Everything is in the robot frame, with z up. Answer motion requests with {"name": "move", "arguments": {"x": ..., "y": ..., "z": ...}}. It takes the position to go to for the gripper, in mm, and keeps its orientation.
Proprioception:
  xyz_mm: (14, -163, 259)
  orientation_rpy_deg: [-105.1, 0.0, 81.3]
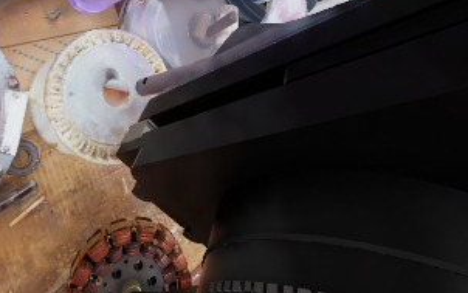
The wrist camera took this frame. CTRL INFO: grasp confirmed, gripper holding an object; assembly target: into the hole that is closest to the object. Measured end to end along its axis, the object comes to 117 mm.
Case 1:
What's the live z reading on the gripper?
259 mm
